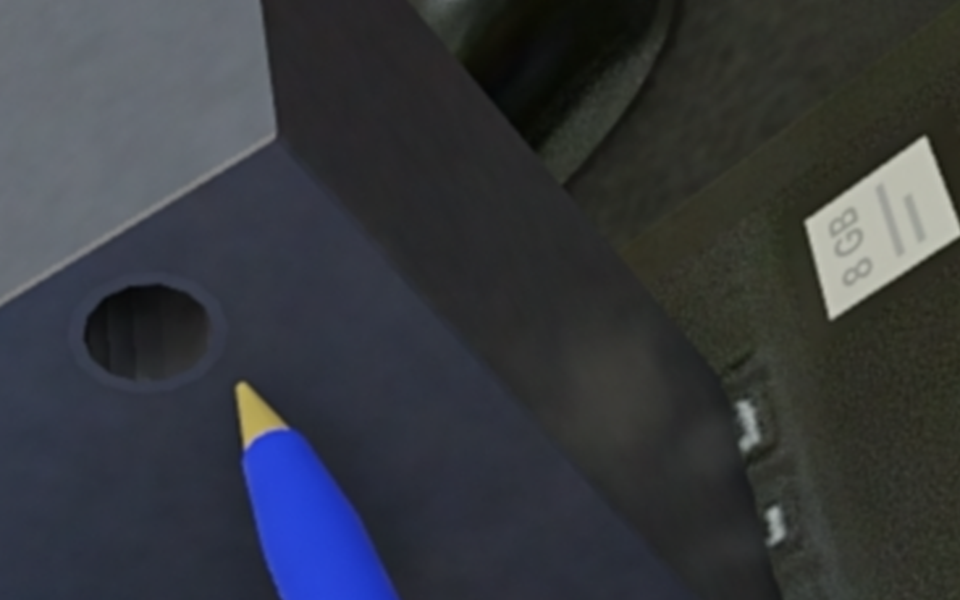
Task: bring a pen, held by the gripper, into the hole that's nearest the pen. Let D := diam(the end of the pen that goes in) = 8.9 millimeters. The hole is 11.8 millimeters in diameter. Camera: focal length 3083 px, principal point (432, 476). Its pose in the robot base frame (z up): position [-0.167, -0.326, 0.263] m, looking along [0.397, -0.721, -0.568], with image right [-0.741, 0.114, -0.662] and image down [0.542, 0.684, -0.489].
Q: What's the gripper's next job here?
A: Swing the pen's rear end 11° left and 4° farther from the camera, pivoting on its leading end. Move the pen 8.0 mm left and 1.7 mm farther from the camera. Then slide it straight in.
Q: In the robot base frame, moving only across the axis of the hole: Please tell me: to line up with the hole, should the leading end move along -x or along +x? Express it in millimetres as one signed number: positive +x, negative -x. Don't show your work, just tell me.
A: 7.1
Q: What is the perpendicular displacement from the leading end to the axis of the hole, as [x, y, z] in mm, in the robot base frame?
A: [7.1, 0.0, 4.0]
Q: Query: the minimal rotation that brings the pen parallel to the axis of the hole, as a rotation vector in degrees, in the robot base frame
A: [5, 0, -11]
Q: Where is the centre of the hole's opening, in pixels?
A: (148, 333)
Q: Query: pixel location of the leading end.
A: (242, 387)
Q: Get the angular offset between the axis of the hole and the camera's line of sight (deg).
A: 41°
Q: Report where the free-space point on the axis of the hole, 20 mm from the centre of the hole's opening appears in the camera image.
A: (159, 483)
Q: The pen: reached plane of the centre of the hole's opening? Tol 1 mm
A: no
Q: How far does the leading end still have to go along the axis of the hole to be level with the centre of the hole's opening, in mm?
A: 10.3 mm
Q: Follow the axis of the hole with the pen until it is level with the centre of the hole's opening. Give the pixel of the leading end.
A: (234, 312)
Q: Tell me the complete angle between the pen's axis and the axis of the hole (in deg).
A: 12°
